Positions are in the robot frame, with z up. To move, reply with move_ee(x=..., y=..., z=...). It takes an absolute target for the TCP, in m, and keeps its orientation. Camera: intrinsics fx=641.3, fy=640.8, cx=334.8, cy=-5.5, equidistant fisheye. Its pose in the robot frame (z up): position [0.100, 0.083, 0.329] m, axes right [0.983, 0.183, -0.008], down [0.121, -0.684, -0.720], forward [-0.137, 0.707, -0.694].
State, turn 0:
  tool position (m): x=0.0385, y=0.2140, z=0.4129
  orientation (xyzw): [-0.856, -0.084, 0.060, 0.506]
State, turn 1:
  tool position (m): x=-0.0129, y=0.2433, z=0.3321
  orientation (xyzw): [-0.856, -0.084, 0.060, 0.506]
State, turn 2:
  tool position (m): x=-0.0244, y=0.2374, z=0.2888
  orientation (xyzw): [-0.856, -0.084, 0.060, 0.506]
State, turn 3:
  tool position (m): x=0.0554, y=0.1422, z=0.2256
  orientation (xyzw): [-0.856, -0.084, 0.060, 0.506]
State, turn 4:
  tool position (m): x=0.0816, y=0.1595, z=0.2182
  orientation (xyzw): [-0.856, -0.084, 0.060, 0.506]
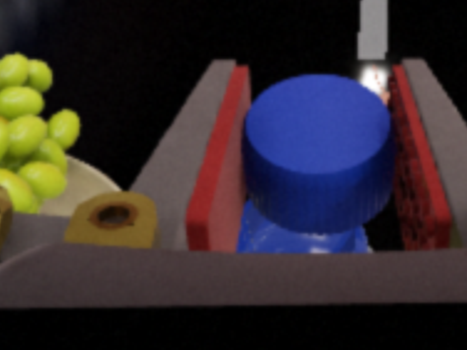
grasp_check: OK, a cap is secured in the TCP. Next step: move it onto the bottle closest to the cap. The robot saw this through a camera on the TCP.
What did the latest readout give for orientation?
[-0.856, -0.084, 0.060, 0.506]
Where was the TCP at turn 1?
x=-0.0129, y=0.2433, z=0.3321
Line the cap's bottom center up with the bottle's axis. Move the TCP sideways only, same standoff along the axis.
move_ee(x=0.0775, y=0.1534, z=0.2182)
